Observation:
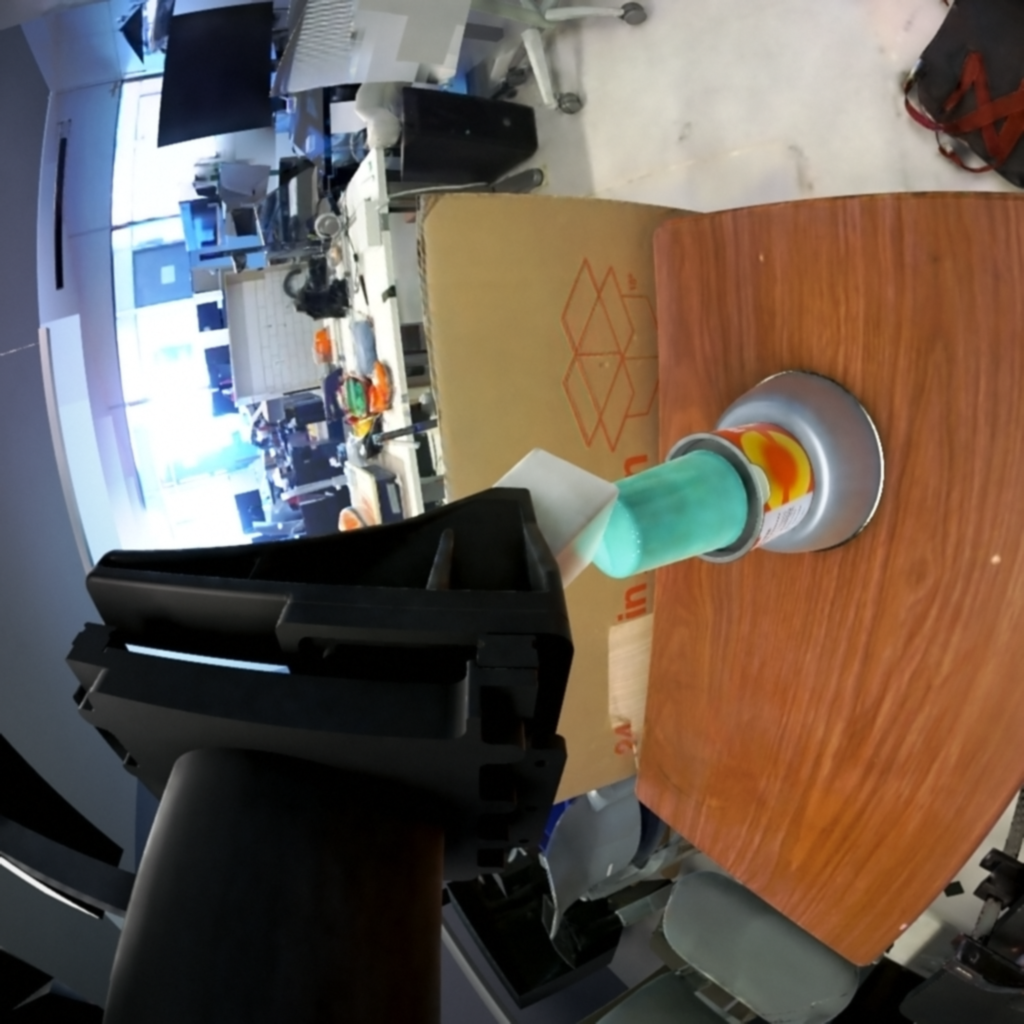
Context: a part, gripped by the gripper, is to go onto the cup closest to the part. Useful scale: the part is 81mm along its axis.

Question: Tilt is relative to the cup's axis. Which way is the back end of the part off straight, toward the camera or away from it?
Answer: Toward the camera, by 20.2°.
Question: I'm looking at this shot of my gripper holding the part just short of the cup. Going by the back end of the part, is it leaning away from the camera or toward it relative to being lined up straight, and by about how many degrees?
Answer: Toward the camera, 20.2°
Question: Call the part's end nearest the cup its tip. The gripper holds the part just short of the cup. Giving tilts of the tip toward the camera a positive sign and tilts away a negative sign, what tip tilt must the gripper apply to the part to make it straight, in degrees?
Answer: +20.2°
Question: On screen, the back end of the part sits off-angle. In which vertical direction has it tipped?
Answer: Down
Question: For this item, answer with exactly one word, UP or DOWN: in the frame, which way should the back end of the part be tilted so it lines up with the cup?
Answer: UP
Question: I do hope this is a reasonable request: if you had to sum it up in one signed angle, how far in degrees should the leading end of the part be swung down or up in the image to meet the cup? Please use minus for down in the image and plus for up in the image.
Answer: -18.4°
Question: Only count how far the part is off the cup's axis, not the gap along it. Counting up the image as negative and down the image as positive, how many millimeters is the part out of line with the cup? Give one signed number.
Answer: -16 mm
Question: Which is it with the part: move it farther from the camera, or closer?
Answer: Move it farther from the camera, 9 mm.
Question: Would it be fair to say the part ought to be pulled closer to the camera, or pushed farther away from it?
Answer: pushed
